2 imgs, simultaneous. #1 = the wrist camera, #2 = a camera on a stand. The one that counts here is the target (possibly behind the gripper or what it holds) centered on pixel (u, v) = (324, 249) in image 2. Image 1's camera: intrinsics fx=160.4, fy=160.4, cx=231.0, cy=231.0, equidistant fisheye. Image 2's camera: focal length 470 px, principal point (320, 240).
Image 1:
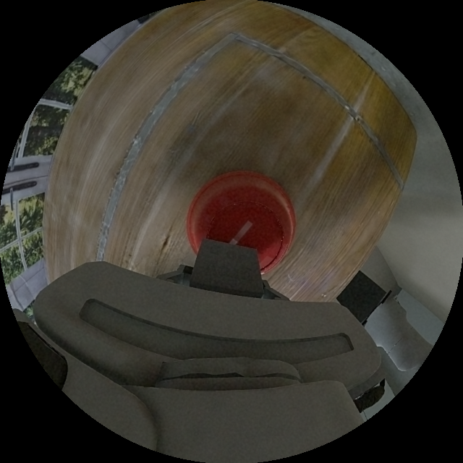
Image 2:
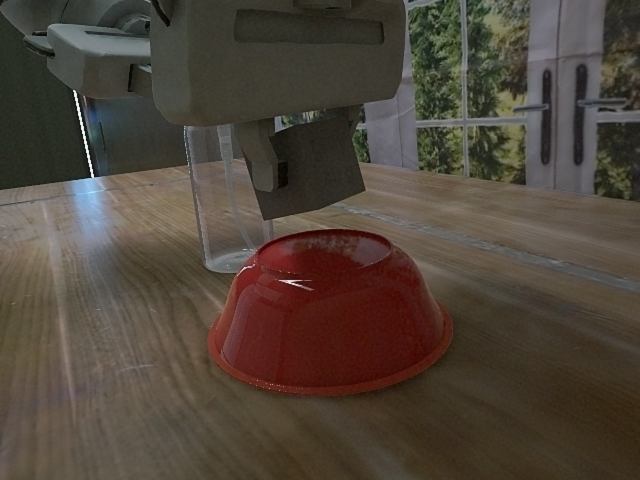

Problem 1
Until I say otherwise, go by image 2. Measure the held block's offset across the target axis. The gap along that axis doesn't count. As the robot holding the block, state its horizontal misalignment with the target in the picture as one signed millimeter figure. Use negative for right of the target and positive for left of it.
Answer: +4.1 mm
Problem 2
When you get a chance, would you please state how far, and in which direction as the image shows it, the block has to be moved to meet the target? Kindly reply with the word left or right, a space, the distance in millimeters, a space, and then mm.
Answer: right 4.1 mm
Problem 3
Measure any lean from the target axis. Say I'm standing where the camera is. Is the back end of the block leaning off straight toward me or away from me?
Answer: Away
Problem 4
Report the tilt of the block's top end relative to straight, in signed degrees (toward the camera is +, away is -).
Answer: -8.3°
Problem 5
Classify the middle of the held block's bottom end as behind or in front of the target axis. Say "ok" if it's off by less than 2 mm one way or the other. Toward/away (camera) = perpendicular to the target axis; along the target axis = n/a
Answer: behind
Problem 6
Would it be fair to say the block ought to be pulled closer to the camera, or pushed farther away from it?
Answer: pulled
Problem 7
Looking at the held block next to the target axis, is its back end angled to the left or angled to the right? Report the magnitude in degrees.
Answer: 12.1 deg left
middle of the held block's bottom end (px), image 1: (224, 263)
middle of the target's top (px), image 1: (246, 241)
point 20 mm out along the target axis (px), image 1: (247, 247)
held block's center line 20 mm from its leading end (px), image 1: (223, 277)
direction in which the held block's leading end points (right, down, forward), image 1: [0.02, -0.52, 0.85]
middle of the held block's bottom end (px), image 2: (315, 205)
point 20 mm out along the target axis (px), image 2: (322, 220)
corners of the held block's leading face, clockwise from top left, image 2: (263, 221), (311, 202), (366, 190), (319, 209)
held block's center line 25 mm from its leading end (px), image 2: (305, 171)
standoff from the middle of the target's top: 23.0 mm
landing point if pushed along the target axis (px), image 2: (317, 237)
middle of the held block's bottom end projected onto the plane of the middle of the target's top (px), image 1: (224, 254)
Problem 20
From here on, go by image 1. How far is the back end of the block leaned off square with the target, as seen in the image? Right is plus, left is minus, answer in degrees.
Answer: -3.3°
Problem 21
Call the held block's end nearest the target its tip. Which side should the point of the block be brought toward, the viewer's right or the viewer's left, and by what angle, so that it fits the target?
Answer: The viewer's left, 3.3°
